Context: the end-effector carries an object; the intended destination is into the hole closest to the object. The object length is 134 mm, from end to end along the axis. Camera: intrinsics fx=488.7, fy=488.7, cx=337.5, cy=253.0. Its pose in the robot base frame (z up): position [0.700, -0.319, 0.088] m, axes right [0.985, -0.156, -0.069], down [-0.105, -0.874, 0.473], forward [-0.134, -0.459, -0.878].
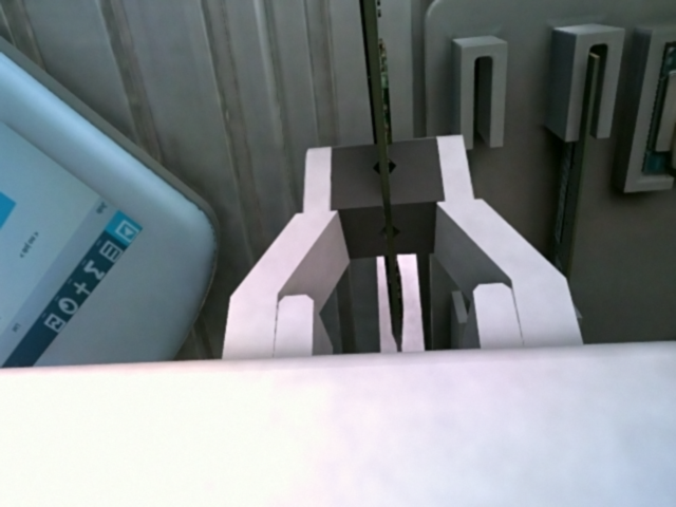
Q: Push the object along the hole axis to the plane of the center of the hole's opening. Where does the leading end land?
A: (398, 330)
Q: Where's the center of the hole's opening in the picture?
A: (396, 297)
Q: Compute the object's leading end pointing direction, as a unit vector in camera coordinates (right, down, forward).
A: [0.14, 0.57, 0.81]
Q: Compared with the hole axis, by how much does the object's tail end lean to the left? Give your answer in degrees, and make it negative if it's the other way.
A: 0
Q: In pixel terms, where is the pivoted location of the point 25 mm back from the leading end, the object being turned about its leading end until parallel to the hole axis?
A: (395, 284)
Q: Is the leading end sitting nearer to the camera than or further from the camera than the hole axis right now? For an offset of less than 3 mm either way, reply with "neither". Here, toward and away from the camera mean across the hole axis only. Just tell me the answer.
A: nearer
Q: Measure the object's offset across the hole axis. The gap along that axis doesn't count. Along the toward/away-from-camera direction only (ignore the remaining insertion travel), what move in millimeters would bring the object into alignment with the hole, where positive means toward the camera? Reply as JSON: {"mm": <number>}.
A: {"mm": -12}
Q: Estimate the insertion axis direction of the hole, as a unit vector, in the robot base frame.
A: [-0.04, -0.85, -0.53]
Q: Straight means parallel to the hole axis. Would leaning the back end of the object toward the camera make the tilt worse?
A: No
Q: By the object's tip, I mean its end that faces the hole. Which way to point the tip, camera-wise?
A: Away from the camera.
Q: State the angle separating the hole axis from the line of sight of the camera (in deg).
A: 24
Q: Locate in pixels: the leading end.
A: (397, 318)
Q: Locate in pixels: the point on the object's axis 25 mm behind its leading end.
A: (394, 276)
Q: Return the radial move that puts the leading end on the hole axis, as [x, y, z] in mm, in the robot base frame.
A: [0.2, 6.6, -10.5]
